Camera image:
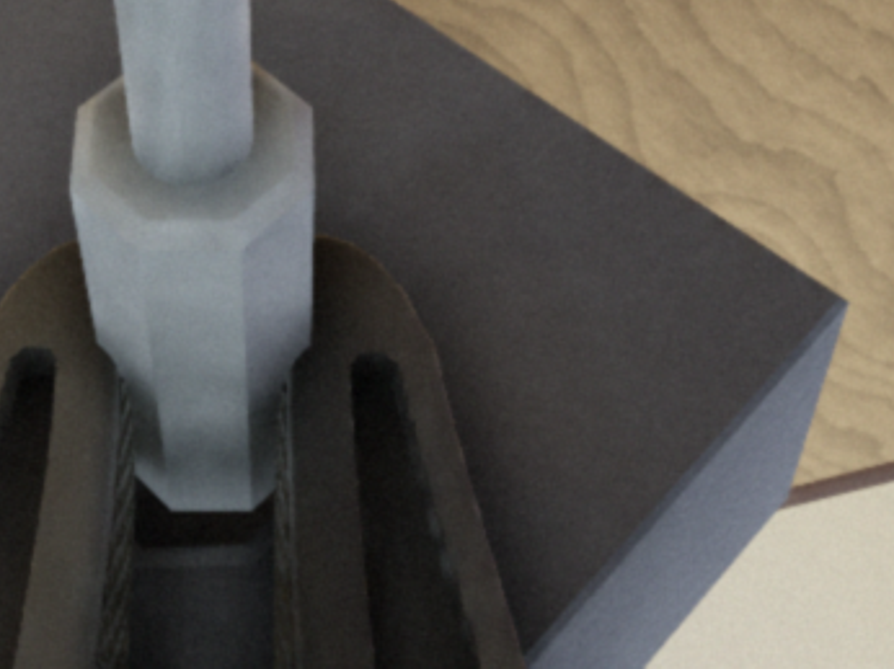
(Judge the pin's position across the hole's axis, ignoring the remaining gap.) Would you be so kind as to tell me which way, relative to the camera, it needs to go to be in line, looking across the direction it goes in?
Away from the camera
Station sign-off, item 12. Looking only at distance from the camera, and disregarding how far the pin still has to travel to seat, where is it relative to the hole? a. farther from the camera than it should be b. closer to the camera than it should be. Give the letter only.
b
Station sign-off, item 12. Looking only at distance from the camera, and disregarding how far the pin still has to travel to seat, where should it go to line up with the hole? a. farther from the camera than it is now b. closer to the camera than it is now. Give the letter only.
a
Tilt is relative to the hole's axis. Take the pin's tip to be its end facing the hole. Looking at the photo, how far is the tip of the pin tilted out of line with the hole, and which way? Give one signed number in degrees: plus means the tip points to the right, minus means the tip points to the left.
-6°
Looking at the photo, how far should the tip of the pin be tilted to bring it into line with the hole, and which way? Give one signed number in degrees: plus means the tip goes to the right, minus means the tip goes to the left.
6°
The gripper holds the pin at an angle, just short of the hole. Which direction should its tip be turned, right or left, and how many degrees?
Right, 6 degrees
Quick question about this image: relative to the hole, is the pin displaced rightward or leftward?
It's displaced rightward.
